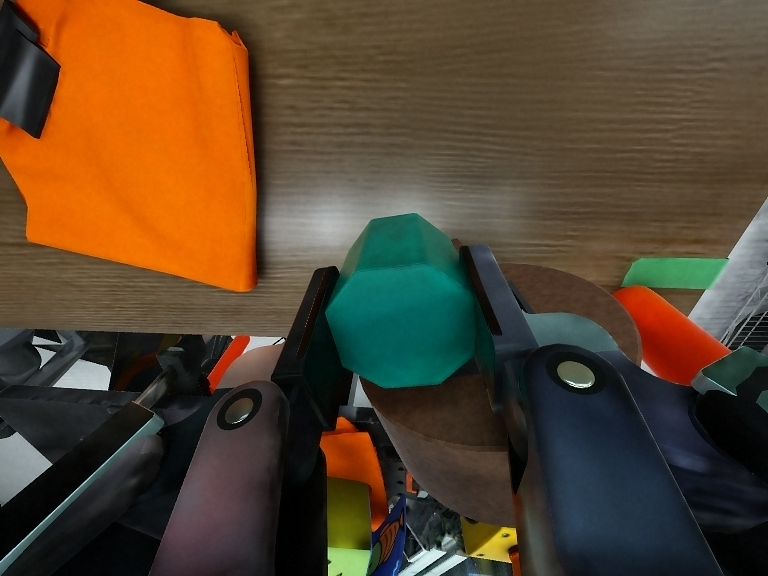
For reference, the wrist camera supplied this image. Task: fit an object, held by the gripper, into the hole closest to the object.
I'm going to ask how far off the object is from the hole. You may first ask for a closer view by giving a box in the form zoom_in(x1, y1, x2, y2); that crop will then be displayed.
zoom_in(110, 136, 550, 576)
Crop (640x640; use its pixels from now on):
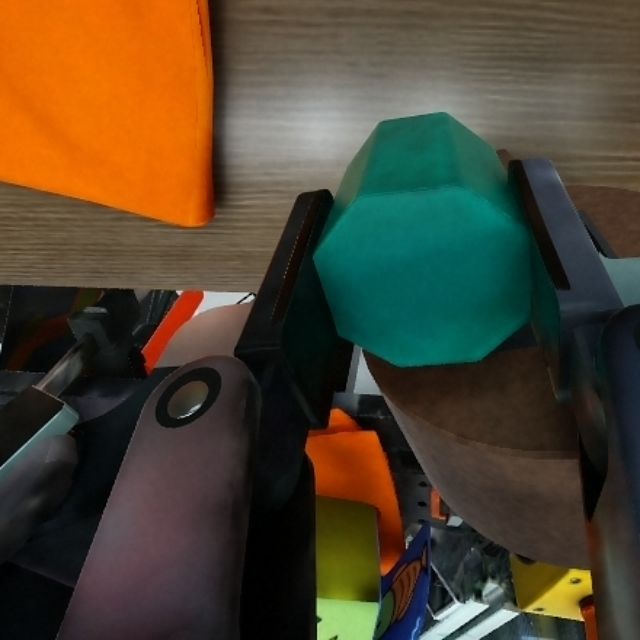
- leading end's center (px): (434, 294)
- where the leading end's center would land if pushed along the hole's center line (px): (449, 333)
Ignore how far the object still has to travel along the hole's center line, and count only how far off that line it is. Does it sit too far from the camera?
No.
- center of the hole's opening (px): (527, 273)
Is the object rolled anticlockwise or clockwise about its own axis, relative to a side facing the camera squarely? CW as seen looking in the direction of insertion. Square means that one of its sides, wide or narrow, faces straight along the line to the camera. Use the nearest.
clockwise
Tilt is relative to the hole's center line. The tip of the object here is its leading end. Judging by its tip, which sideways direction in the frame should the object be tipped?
Right
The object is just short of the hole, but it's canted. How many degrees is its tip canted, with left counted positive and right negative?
+9.8°
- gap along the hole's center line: 12.8 mm
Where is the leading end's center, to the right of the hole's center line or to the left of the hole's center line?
left
